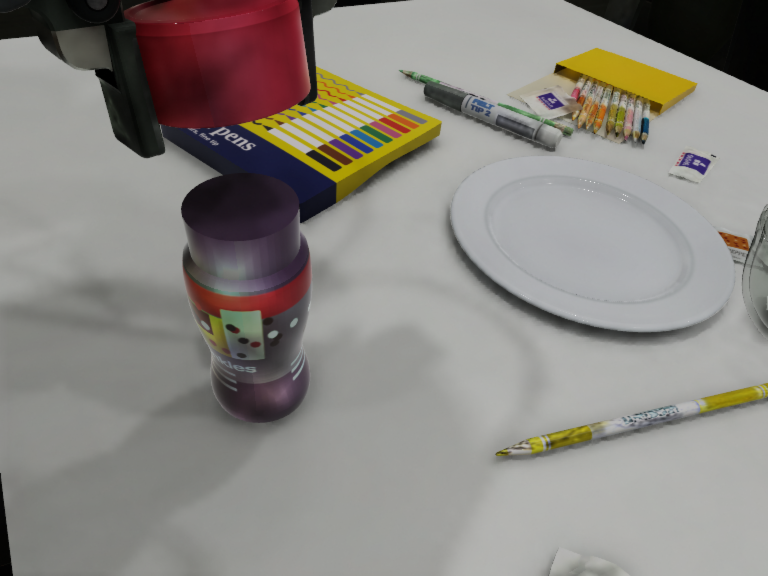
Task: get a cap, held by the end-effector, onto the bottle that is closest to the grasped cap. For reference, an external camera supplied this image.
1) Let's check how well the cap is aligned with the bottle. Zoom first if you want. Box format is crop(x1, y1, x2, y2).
crop(30, 0, 430, 400)
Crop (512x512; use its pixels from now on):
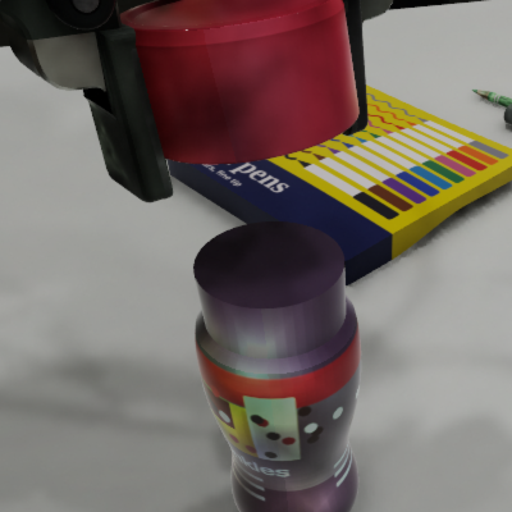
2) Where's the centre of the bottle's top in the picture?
(270, 261)
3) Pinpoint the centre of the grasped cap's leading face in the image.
(257, 124)
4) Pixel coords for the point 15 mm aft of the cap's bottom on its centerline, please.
(242, 60)
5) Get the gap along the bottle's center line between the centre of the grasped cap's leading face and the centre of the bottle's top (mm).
40 mm
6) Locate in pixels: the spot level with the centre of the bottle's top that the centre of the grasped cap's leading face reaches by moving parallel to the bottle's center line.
(271, 259)
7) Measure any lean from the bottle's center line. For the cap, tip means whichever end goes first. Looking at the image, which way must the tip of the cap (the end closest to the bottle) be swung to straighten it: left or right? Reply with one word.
left
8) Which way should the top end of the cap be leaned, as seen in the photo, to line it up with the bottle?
Right
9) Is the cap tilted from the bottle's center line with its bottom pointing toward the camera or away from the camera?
Toward
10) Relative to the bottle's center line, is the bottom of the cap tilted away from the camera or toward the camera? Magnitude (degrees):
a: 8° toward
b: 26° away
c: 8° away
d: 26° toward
a
